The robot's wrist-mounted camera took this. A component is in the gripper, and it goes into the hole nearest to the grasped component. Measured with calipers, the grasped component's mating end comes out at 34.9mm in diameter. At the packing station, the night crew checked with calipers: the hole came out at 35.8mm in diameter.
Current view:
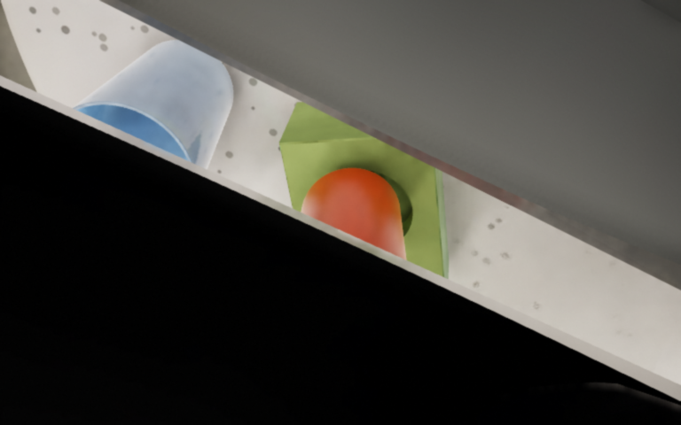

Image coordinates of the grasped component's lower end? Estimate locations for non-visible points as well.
[350, 212]

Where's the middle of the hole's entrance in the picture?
[362, 212]

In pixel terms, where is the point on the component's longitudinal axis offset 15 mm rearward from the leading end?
[353, 230]

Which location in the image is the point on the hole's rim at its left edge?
[314, 201]

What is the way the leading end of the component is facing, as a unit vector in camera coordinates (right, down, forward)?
[-0.04, -0.40, 0.91]

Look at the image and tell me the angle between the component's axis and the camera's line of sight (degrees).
24°

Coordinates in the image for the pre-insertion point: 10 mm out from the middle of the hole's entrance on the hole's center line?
[359, 227]

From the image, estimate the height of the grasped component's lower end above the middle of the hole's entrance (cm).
0.76 cm

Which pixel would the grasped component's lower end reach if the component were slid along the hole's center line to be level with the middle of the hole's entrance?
[353, 200]

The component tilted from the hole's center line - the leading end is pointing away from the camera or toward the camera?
away

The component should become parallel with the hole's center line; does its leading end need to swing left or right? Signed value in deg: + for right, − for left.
9

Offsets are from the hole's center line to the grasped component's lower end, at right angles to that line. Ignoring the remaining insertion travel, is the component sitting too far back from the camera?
No.

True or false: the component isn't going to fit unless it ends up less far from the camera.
False
